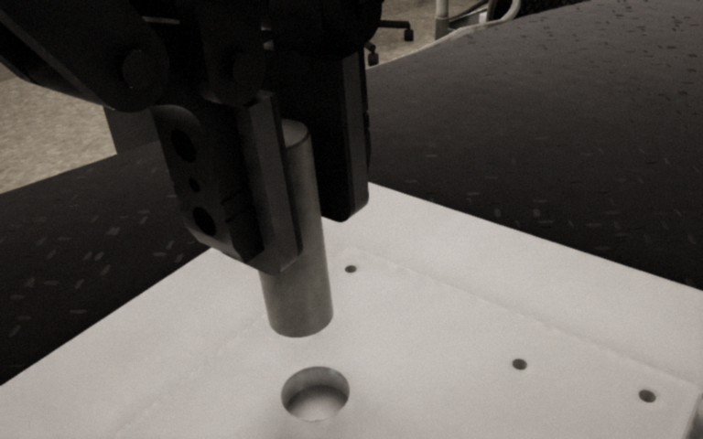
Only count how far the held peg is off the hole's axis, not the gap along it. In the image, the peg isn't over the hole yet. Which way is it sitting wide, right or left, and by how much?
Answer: Left, 0.8 mm
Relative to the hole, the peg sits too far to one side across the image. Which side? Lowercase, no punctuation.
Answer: left
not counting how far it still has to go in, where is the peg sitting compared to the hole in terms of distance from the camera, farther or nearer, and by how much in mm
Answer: farther, 8.2 mm
